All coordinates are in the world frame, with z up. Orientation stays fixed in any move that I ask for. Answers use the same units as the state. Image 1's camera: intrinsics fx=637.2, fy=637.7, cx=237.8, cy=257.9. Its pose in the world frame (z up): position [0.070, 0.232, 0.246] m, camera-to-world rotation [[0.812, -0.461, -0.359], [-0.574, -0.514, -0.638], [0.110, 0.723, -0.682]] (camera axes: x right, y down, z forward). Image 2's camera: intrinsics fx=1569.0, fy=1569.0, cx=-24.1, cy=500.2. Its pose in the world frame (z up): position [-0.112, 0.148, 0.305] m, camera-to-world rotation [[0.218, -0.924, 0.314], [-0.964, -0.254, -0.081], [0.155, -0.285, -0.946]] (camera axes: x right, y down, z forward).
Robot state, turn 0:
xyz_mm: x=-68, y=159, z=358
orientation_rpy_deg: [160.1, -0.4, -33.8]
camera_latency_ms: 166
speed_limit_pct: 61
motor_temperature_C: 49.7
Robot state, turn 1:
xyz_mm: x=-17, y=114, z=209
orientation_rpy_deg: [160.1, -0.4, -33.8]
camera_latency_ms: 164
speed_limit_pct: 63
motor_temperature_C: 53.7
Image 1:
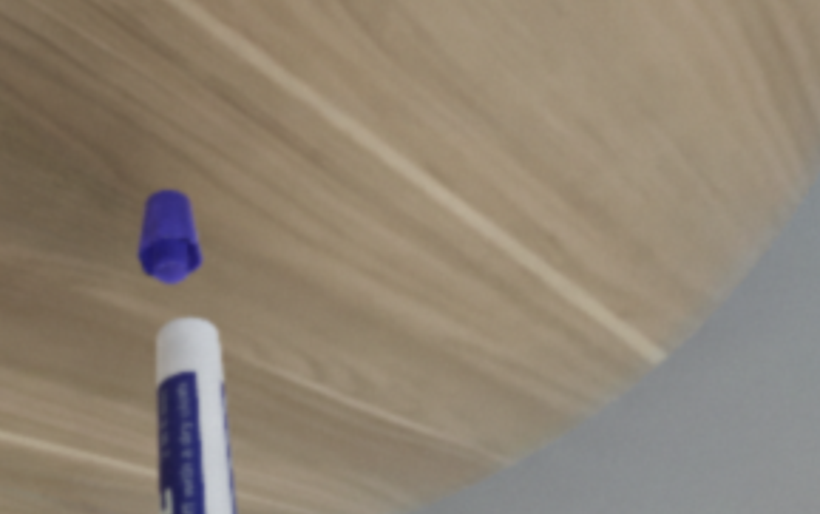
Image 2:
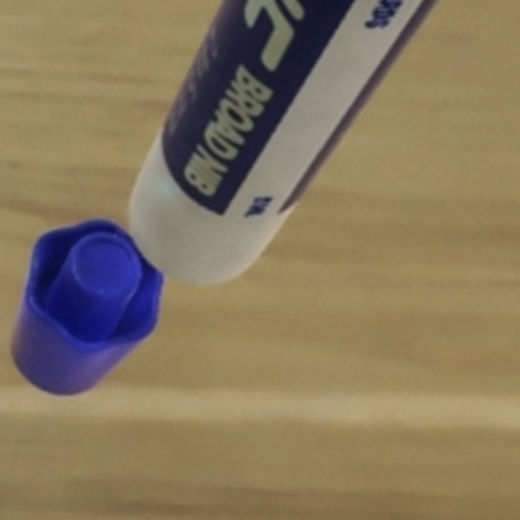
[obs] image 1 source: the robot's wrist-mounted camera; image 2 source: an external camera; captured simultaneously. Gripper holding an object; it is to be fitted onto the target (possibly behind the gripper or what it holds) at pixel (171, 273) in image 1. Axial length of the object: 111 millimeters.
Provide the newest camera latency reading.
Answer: 164 ms
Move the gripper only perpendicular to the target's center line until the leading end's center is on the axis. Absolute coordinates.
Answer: x=-16, y=121, z=209
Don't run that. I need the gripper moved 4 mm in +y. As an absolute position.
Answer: x=-17, y=118, z=209
